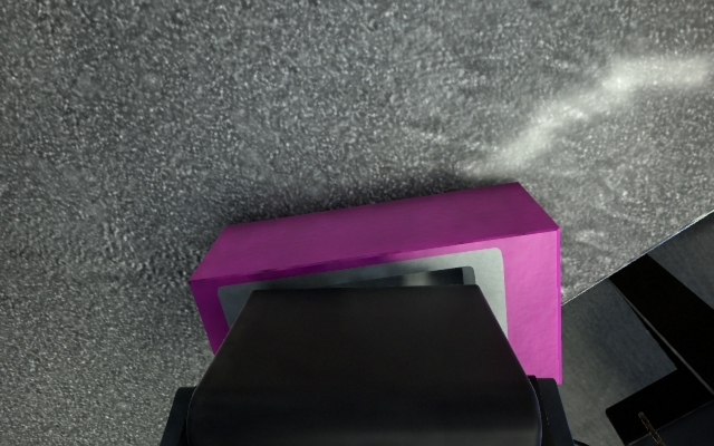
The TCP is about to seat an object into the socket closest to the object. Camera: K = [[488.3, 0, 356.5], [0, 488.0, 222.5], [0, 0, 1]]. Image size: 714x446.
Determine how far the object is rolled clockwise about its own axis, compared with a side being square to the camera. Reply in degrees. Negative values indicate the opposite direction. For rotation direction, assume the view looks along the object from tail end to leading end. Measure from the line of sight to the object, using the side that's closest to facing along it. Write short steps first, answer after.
Across its leading end, its midline runs from (257, 345) to (478, 341)
Square to the camera, that would run from (257, 340) to (478, 347)
So it's rolled about 3° counterclockwise
Final answer: -3

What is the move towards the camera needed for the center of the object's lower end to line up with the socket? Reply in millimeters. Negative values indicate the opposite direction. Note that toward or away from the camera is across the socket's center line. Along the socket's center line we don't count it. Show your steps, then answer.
Leading end at (367, 343), socket at (368, 334)
Gap along the axis ≈ 3.6 mm
Pushed straight in, it lands at (367, 336)
Its miss has a component of 2.1 px farther from the camera
Scale that way ≈ 2.55 px/mm
Offset = 2.1 / 2.55 = 0.8 mm
Final answer: 0.8

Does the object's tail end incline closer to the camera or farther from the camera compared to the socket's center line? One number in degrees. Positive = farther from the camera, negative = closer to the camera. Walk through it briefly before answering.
Leading end at (367, 343)
30 mm back along its center line: (365, 402)
If it were straight, that would be at (366, 414)
The difference has a component of 11.1 px closer to the camera
At about 2.96 px/mm, that's 11.1 / 2.96 = 3.8 mm
Its tail end leans asin(3.8 / 30) = 7° that way, so its leading end points farther from the camera
Final answer: -7

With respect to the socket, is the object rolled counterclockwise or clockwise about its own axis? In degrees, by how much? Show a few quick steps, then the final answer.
Across its leading end, its midline runs from (257, 345) to (478, 341)
Matched to the socket, that would run from (259, 358) to (478, 328)
So it's rolled about 7° clockwise
Final answer: Clockwise, 7°
